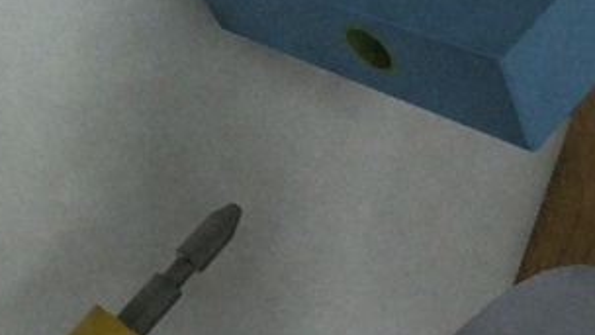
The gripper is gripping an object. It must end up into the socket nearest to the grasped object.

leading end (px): (237, 206)
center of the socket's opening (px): (368, 49)
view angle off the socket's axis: 66°
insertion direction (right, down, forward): [0.69, -0.71, 0.15]
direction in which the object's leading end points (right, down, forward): [0.67, -0.71, 0.21]
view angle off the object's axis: 75°
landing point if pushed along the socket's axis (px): (374, 59)
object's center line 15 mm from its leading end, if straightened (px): (180, 268)
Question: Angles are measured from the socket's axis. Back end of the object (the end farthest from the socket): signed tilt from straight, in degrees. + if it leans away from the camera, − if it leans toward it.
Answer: -3°
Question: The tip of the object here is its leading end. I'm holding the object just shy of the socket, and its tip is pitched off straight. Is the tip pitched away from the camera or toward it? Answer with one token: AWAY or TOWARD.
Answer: AWAY
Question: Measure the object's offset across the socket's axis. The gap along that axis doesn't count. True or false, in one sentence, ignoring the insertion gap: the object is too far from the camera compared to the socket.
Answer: True, it is too far from the camera.
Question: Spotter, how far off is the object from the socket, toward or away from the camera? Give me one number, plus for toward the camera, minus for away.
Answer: -2 mm
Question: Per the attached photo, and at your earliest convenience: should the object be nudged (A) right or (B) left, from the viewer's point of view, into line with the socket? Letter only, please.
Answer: B
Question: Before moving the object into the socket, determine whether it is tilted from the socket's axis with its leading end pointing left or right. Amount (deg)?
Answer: 1° left
